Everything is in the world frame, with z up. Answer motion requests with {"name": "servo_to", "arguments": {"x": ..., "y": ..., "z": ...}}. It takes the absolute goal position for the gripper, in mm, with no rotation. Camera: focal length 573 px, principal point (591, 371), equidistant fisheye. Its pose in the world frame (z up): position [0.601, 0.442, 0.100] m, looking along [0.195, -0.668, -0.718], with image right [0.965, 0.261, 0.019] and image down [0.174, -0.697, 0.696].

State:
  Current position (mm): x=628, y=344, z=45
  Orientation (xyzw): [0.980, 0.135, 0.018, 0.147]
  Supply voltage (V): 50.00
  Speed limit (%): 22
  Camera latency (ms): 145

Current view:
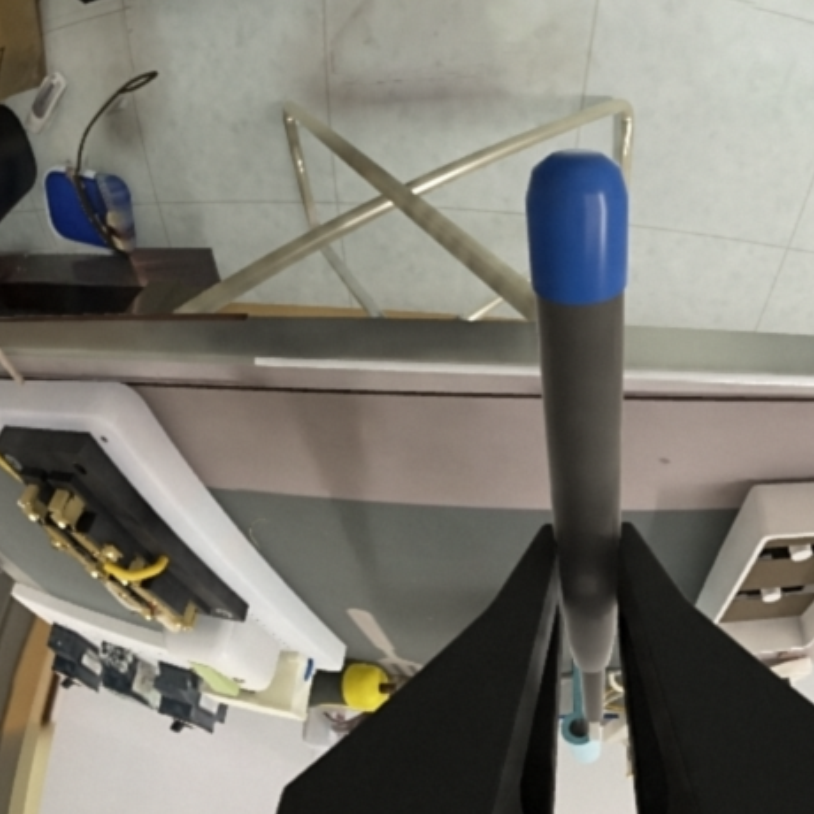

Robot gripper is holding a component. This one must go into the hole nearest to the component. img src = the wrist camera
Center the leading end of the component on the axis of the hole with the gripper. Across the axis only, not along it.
{"name": "servo_to", "arguments": {"x": 623, "y": 342, "z": 40}}
